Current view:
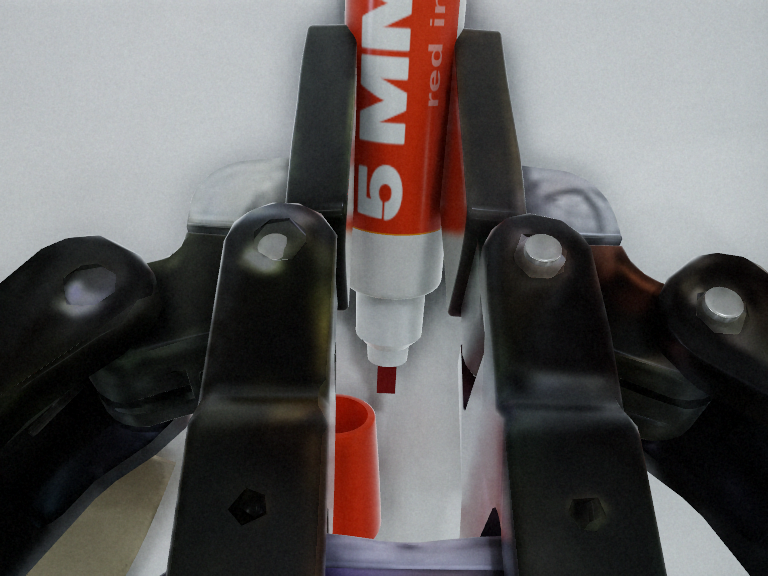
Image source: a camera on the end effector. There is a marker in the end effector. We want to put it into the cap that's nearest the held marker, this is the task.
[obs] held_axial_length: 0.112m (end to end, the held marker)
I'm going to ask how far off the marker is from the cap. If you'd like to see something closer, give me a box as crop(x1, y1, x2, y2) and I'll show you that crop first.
crop(230, 180, 540, 490)
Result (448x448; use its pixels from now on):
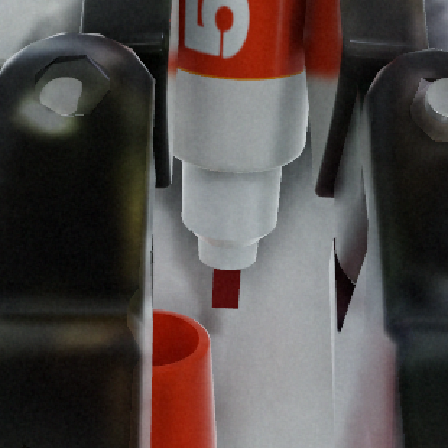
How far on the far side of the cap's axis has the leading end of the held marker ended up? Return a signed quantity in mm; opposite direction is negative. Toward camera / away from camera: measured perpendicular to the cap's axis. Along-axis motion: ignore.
1.7
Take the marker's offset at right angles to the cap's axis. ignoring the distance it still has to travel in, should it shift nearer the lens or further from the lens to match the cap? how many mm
nearer the lens, 1.7 mm
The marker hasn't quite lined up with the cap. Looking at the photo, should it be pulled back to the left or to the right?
It should be pulled back to the left.
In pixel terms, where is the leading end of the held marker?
(225, 301)
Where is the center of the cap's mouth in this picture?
(149, 338)
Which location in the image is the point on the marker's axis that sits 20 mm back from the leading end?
(233, 149)
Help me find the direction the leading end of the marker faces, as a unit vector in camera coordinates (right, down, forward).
[-0.04, 0.92, 0.39]
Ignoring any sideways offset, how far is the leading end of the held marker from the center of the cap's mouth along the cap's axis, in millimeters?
4.3 mm
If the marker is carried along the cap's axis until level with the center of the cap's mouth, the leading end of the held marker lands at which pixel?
(223, 332)
